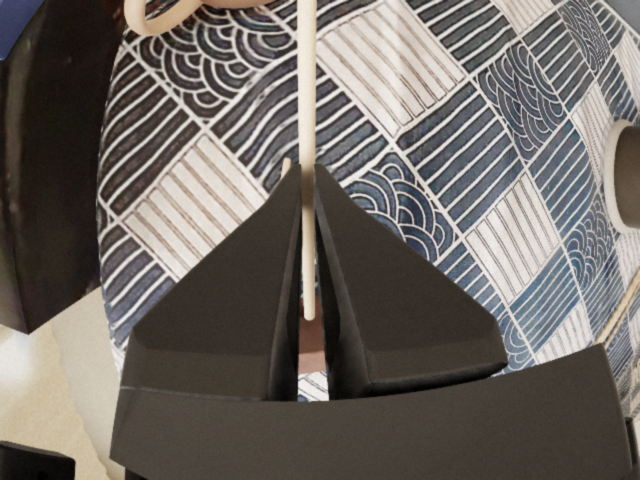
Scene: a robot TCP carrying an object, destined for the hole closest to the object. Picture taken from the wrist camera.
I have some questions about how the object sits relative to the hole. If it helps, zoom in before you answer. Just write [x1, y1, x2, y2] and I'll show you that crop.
[250, 270, 350, 370]
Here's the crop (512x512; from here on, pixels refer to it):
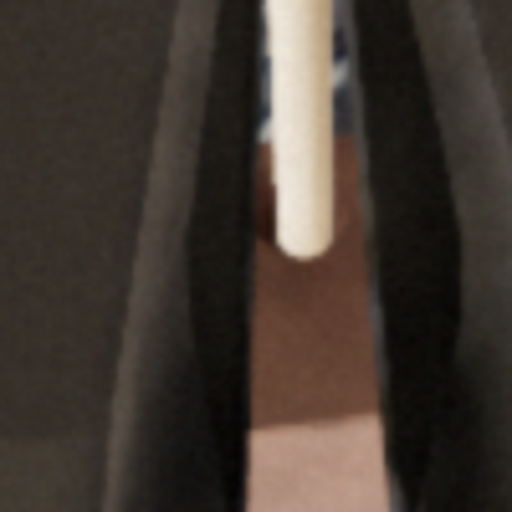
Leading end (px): (304, 239)
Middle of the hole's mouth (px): (293, 208)
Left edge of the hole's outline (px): (240, 196)
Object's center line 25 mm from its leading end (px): (301, 61)
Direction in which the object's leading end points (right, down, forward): [-0.01, 0.78, 0.62]
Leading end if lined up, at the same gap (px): (300, 181)
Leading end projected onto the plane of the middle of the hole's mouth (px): (298, 266)
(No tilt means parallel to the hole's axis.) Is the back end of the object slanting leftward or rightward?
It slants leftward.
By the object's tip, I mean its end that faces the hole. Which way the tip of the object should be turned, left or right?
It should be turned to the left.
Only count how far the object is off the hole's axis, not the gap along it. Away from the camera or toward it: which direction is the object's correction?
Away from the camera.
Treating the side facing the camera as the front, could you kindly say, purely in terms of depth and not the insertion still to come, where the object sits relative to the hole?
In front of it
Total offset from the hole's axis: 7.1 mm
